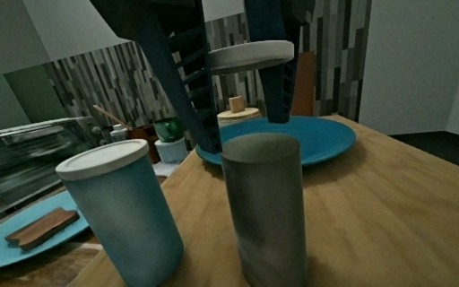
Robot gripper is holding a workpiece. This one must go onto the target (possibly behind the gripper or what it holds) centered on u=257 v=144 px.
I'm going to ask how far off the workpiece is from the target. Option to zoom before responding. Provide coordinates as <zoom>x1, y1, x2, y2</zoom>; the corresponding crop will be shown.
<zoom>160, 40, 360, 240</zoom>
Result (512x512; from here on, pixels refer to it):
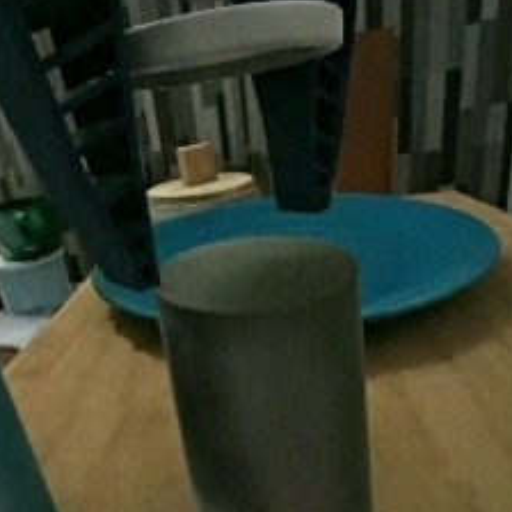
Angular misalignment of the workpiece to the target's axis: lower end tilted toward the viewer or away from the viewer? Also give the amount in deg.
toward, 1°
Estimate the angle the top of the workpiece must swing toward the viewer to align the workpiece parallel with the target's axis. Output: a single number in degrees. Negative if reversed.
1
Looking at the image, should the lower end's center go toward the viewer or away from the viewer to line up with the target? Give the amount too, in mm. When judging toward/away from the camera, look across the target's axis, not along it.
toward, 1.5 mm
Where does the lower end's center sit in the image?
(210, 72)
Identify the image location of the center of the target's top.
(250, 265)
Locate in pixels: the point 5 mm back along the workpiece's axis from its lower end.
(206, 39)
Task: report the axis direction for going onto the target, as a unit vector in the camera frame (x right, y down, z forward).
[0.15, 0.93, 0.33]
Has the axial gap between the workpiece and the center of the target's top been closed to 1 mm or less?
no
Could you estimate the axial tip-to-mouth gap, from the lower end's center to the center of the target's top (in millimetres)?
35.0 mm
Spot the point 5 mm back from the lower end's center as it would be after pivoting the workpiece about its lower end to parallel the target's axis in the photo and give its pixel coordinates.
(206, 39)
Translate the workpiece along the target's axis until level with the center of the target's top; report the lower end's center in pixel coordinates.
(233, 265)
